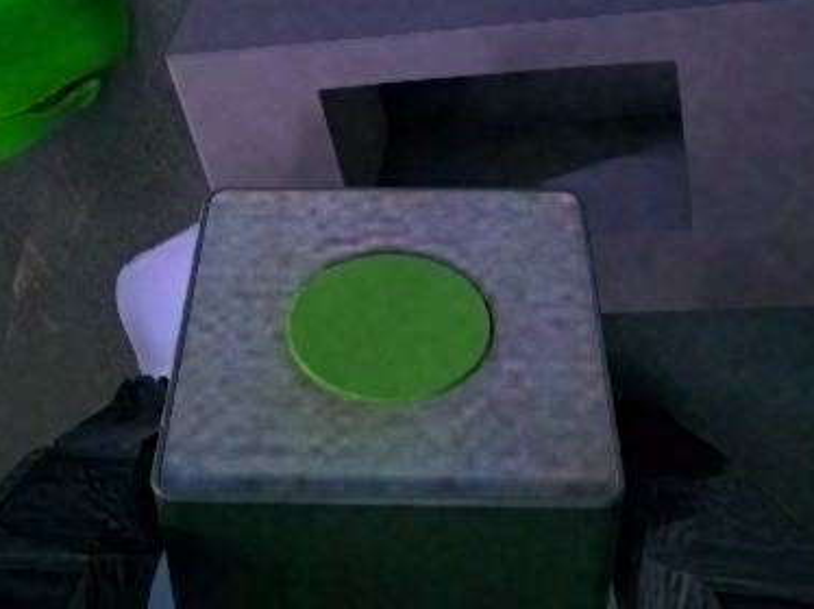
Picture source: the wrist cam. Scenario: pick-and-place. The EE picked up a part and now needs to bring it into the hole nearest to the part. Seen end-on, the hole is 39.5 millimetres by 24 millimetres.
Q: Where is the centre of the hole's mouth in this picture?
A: (507, 159)
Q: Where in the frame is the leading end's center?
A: (393, 265)
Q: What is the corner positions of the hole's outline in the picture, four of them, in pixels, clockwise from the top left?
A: (316, 88), (675, 58), (694, 230), (361, 247)
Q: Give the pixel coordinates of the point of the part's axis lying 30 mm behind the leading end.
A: (389, 503)
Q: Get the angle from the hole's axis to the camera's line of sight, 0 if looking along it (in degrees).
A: 39°
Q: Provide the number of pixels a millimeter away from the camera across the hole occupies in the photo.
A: 6.9
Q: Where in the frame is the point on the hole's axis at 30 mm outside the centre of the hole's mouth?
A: (482, 352)
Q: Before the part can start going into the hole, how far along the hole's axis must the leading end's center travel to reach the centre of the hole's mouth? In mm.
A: 19.1 mm
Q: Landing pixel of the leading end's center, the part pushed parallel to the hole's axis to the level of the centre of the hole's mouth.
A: (417, 152)
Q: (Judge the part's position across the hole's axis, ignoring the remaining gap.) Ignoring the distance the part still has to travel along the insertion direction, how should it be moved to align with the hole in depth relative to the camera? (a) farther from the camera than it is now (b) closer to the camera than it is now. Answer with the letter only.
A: b
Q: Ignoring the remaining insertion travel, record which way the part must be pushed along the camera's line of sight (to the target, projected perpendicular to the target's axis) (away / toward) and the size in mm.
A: Toward, 1.2 mm
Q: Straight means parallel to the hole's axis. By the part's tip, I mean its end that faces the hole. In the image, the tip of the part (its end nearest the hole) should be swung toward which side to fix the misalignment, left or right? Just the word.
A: right
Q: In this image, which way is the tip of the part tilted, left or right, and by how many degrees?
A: Left, 8 degrees
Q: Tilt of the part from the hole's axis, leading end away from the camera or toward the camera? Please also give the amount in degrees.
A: away, 1°
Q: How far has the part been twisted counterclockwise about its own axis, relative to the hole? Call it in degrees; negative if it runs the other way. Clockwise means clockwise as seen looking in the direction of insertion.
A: -11
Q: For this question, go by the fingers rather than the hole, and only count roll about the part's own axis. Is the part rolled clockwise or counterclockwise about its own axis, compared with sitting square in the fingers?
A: counterclockwise
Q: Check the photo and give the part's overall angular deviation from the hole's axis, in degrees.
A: 8°
